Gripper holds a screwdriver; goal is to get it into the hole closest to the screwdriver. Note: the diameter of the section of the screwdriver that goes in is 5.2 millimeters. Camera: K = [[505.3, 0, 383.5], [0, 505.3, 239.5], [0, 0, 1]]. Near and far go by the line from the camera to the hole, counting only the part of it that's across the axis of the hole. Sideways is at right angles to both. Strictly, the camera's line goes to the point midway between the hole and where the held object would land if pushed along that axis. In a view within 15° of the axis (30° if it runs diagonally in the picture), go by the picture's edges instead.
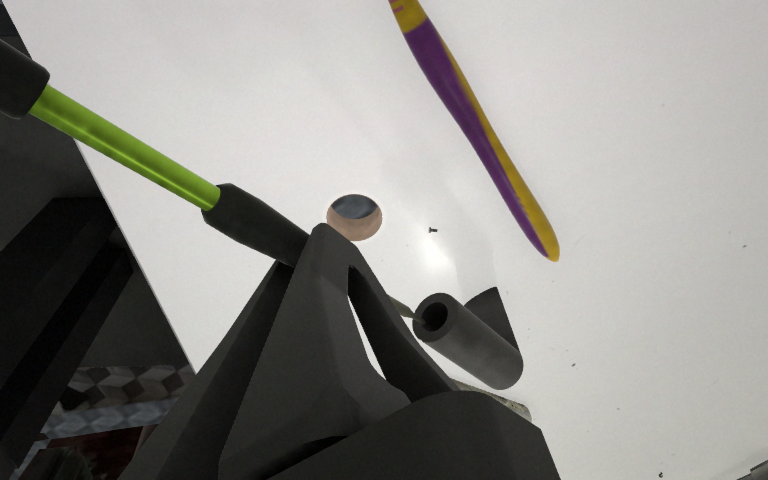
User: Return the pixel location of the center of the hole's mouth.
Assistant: [434, 316]

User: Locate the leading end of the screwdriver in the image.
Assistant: [425, 323]

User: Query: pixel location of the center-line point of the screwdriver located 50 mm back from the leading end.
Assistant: [325, 265]

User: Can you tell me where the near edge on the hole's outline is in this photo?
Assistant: [444, 323]

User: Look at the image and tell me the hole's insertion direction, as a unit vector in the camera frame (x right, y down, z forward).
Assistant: [0.61, 0.50, 0.62]

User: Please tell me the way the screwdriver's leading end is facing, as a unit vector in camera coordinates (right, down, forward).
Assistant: [0.59, 0.42, 0.69]

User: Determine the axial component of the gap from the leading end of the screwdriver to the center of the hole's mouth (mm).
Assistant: 1.8 mm

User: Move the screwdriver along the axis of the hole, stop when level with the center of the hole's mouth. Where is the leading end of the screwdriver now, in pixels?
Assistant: [428, 325]

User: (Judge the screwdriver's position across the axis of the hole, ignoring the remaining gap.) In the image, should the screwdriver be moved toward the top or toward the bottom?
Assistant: Top

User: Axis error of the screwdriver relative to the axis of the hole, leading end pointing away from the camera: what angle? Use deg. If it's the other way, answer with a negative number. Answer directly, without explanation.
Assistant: 5

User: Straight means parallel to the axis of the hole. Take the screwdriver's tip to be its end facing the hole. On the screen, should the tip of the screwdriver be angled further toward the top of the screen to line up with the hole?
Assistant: No

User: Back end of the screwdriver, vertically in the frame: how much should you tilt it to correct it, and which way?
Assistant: 3°, up

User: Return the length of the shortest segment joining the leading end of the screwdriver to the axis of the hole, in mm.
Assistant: 3.4 mm
